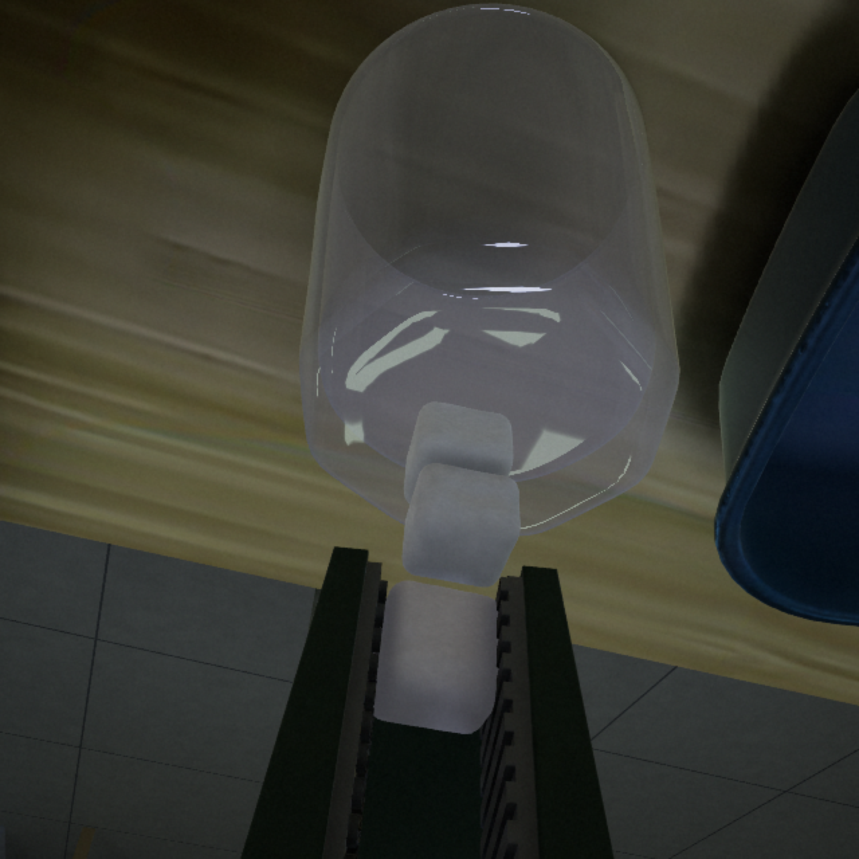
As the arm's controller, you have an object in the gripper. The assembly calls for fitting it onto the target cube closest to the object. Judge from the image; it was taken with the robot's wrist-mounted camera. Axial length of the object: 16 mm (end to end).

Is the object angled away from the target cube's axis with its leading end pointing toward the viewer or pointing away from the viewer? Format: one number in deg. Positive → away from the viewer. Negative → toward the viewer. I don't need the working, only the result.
0.3
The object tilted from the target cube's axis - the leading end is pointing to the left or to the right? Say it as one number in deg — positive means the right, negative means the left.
0.5
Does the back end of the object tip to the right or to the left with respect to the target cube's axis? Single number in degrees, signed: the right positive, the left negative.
-0.5
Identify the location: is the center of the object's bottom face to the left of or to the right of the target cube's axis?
left
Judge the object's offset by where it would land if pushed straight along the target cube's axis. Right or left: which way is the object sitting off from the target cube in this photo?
left
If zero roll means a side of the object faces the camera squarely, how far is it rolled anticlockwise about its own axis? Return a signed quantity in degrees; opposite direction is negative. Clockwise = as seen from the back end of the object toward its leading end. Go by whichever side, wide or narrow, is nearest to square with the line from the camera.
-12.3
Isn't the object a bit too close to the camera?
Yes
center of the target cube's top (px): x=459, y=558
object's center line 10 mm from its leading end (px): x=435, y=668
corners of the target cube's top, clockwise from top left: x=422, y=519, x=520, y=537, x=492, y=594, x=401, y=578
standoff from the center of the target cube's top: 10 mm
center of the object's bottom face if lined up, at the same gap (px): x=457, y=615
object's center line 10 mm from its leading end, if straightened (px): x=436, y=669
